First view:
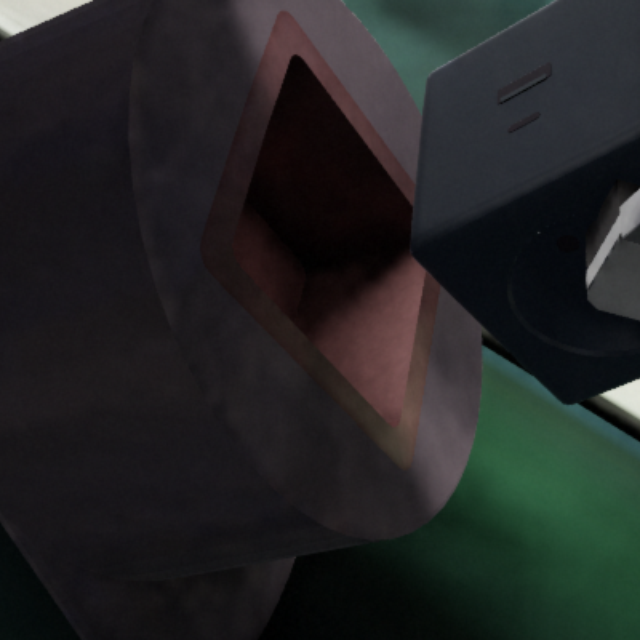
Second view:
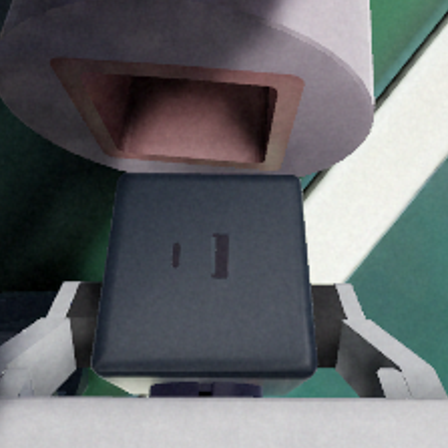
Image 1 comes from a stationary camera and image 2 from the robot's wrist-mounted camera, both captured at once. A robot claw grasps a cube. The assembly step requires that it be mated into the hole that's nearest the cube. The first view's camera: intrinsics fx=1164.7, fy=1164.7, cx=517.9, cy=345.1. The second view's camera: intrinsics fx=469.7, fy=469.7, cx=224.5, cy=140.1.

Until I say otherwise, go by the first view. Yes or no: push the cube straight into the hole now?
No. Swing the cube's tail end 9° down in the image, pivoting on its leading end. Shift the cube 9.1 mm up in the image and 21.6 mm closer to the camera. Then guide it straight in.
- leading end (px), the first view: [489, 244]
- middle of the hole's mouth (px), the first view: [345, 241]
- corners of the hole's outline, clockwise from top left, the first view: [293, 45], [432, 232], [398, 433], [227, 252]
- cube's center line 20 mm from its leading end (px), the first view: [568, 205]
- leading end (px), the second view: [211, 206]
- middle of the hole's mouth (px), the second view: [185, 124]
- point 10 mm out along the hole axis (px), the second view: [181, 151]
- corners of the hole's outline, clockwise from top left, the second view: [75, 70], [279, 86], [264, 163], [118, 151]
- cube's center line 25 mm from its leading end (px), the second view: [209, 275]
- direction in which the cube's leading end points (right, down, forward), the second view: [0.01, -0.84, 0.54]
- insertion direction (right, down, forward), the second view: [0.09, -0.91, 0.42]
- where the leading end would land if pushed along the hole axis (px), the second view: [217, 151]
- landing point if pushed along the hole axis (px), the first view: [404, 268]

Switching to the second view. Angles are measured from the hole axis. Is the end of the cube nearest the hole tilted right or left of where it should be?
left

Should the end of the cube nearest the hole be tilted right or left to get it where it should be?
right
